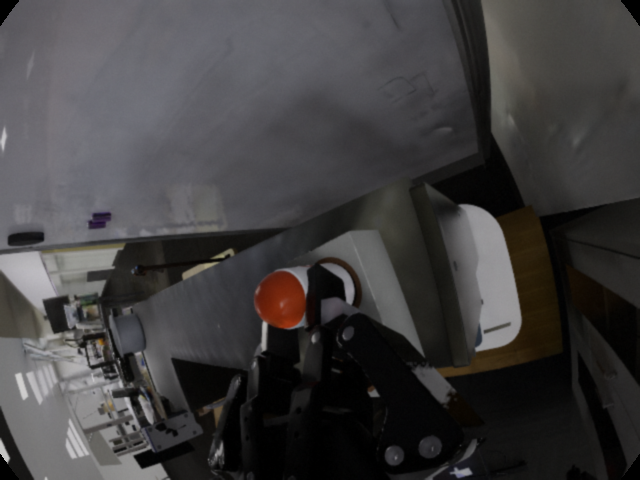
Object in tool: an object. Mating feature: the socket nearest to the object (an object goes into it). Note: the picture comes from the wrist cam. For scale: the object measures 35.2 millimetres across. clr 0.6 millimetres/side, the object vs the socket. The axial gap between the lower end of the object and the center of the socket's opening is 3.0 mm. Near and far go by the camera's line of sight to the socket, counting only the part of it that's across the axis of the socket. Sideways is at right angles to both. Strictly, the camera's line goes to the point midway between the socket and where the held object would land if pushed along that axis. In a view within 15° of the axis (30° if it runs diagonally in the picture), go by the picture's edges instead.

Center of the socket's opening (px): [332, 289]
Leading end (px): [331, 290]
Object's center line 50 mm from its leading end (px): [277, 300]
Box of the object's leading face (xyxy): [310, 263, 355, 316]
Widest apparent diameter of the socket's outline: 54 px
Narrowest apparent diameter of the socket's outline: 44 px
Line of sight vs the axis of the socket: 36°
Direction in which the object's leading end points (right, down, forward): [0.57, 0.05, 0.82]
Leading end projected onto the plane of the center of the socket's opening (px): [334, 289]
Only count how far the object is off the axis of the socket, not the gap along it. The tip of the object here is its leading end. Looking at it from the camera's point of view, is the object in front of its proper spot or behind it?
front
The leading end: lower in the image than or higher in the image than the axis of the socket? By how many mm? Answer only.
0 mm
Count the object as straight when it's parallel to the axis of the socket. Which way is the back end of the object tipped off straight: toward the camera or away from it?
The back end is tipped toward the camera.
